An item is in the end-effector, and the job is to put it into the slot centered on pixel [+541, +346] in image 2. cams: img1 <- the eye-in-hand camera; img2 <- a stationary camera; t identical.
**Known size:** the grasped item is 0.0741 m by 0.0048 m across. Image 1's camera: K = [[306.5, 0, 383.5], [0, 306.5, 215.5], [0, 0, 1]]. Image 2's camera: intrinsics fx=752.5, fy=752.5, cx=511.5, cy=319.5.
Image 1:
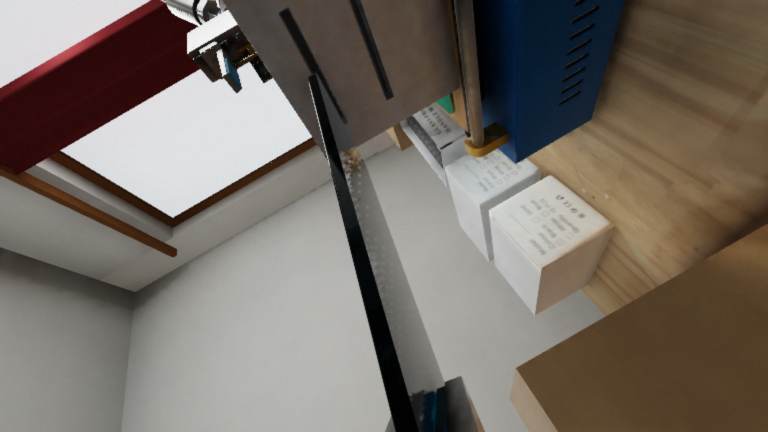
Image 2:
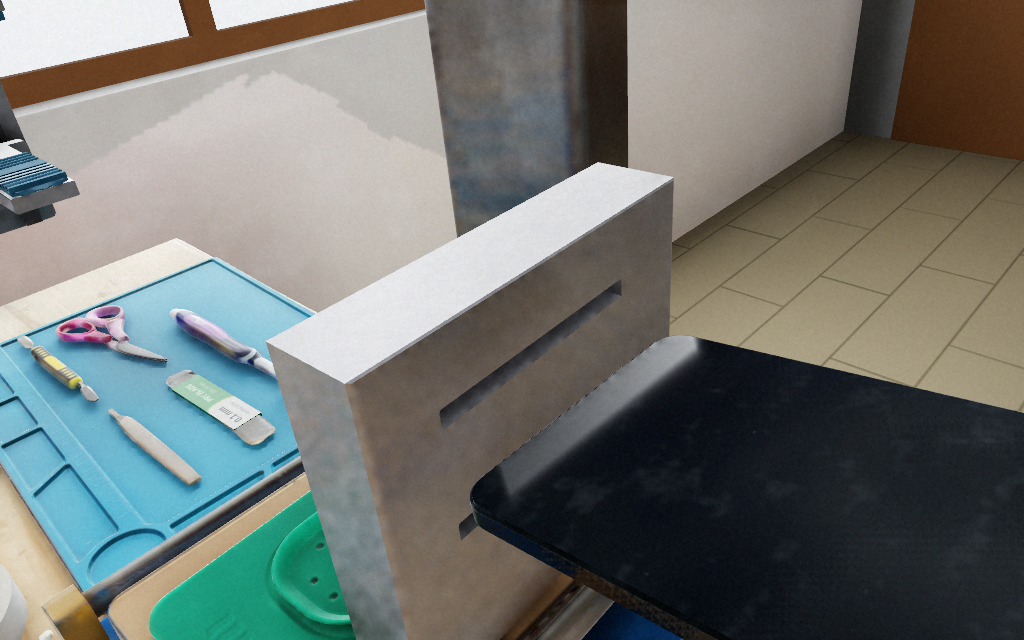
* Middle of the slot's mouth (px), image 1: (318, 76)
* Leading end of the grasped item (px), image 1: (340, 125)
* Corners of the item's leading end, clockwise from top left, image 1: (308, 76), (316, 72), (364, 162), (358, 165)
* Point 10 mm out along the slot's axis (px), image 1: (322, 82)
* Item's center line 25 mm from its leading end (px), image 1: (348, 151)
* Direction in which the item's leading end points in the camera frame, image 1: [-0.27, -0.75, 0.61]
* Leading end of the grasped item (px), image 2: (576, 411)
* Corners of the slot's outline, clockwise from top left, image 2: (438, 411), (621, 278), (621, 296), (442, 430)
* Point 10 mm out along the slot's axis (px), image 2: (572, 358)
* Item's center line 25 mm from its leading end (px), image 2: (671, 444)
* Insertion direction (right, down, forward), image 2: [-0.76, -0.28, 0.59]
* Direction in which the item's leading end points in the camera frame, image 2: [-0.71, -0.19, 0.68]
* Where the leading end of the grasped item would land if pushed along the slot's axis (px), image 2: (489, 372)
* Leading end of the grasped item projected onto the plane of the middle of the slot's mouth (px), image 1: (328, 106)
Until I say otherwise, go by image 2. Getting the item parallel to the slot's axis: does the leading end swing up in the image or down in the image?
Up
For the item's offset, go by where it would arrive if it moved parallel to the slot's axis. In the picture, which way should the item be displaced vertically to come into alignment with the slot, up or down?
Up
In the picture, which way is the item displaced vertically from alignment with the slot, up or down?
Down
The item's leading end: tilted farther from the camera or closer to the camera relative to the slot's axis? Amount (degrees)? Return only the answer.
7.3° farther
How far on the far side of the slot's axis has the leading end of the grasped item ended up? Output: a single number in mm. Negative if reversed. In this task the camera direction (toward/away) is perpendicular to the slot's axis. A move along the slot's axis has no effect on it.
-17
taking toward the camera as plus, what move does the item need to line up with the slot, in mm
-17 mm
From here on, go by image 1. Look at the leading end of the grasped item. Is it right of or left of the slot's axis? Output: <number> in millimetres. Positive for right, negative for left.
4
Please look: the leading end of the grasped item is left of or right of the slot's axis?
Right
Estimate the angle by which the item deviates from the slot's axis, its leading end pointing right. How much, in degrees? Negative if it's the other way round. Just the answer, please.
6.5
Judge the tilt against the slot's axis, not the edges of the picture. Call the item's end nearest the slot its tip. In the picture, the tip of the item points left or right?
right
